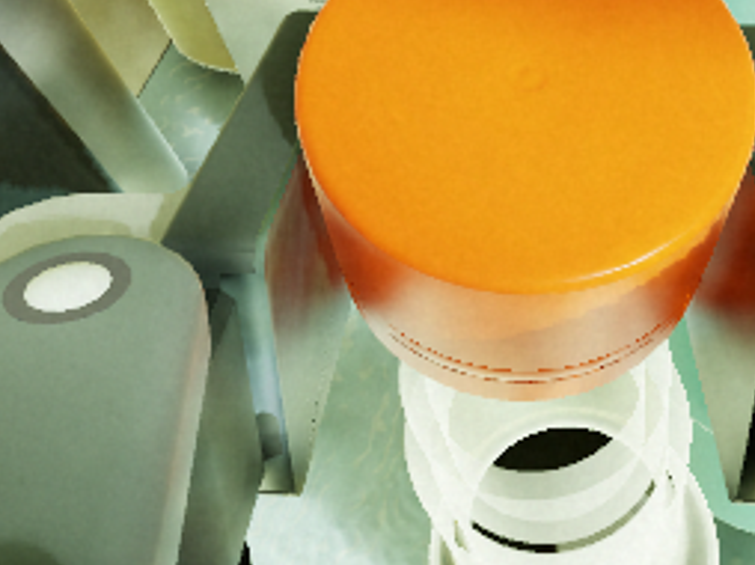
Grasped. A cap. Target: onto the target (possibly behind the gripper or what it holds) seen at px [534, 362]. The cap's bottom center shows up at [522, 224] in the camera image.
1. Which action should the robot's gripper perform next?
Swing the cap's top 5° left and 5° to the far side, pivoting on its bottom. Move the cap 1.3 mm left and 6.7 mm to the near side. Then push it straight on.
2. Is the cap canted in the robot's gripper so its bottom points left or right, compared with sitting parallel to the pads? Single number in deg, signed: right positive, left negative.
0
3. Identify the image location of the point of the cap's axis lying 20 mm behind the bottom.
[527, 94]
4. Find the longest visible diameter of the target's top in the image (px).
272 px
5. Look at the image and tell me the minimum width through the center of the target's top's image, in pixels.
253 px
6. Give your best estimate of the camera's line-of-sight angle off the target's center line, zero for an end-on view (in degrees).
23°
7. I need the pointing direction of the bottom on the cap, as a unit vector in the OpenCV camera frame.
[-0.03, 0.47, 0.88]
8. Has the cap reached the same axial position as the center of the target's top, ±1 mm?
No
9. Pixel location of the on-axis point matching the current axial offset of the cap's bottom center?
[520, 294]
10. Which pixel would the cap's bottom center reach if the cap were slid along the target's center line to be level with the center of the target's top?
[535, 298]
